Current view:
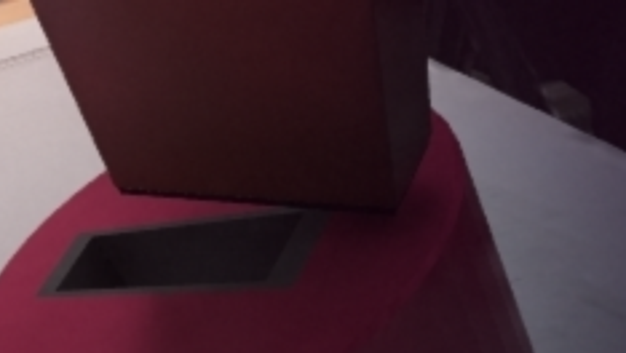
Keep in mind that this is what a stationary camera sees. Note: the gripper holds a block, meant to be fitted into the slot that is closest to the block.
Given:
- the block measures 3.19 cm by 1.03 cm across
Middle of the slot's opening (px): (166, 255)
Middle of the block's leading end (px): (259, 171)
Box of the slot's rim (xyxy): [54, 211, 305, 291]
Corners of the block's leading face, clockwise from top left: (154, 136), (434, 142), (397, 218), (117, 196)
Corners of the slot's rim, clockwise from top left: (92, 236), (305, 211), (265, 281), (54, 291)
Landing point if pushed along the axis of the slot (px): (282, 215)
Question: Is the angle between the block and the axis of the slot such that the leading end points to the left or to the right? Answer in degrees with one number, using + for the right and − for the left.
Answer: -7.2
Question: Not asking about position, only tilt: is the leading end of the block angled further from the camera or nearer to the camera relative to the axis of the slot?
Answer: Further
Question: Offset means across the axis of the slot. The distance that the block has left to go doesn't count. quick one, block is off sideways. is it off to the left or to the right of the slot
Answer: to the right
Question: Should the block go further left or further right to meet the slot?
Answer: left
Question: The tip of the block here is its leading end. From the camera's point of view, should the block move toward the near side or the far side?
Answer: Toward the far side.
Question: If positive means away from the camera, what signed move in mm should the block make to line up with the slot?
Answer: +5.4 mm
